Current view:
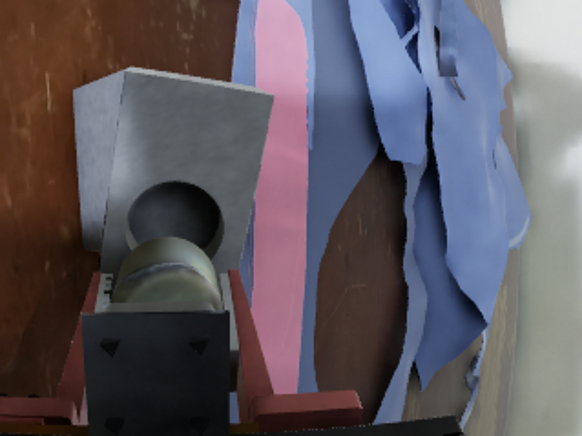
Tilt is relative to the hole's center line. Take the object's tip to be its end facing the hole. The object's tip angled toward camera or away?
away

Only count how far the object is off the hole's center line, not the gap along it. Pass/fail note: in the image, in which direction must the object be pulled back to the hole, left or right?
Right

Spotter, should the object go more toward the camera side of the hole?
Yes
